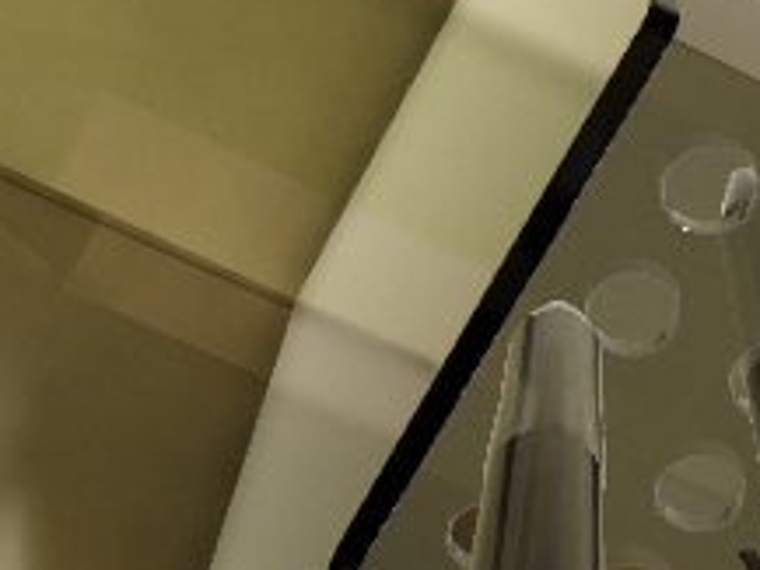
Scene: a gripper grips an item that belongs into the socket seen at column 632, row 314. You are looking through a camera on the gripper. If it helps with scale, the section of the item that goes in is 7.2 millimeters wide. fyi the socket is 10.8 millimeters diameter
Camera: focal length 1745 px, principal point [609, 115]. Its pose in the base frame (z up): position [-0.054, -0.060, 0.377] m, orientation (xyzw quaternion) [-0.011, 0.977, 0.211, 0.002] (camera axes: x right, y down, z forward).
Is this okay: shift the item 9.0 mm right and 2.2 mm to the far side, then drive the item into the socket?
Not yet. Swing the item's rear end 15° to the far side, pivoting on its leading end. Then make that move, and guide it straight in.

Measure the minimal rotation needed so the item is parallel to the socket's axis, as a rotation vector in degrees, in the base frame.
[-15, 0, 0]

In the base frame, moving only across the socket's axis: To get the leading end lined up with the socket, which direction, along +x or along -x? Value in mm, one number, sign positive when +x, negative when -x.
-8.9

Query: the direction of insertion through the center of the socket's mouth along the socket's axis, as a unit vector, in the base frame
[0.00, 0.00, -1.00]

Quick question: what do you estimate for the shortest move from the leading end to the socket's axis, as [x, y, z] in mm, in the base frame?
[-8.9, 2.3, 0.0]
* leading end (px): [558, 313]
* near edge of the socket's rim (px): [634, 275]
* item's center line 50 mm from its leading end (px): [545, 464]
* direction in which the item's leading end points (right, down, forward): [0.00, -0.17, 0.99]
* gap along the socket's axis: 4.0 mm
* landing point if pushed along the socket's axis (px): [559, 296]
